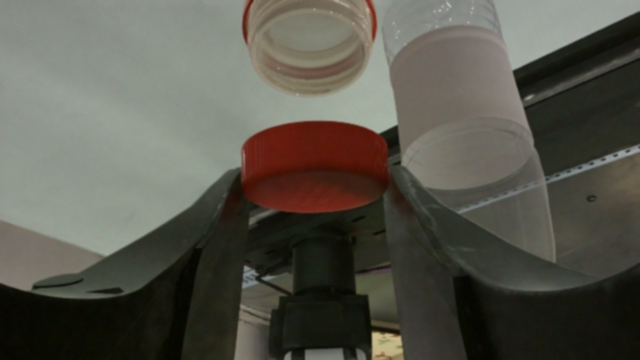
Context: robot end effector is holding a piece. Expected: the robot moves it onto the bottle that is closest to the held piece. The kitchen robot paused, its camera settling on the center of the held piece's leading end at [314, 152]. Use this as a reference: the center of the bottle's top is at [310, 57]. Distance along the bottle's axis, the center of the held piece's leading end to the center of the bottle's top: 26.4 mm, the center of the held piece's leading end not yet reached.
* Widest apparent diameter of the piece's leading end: 146 px
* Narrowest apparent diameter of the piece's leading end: 57 px
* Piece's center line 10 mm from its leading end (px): [315, 186]
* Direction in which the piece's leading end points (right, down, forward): [-0.03, -0.94, 0.34]
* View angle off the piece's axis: 67 degrees
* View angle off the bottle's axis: 43 degrees
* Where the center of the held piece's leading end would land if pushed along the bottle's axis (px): [312, 82]
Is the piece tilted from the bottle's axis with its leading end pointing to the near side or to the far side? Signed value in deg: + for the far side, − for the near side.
-13
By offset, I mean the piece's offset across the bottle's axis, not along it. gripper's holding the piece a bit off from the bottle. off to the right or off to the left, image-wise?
to the right
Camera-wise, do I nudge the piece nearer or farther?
nearer
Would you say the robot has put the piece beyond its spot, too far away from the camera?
Yes
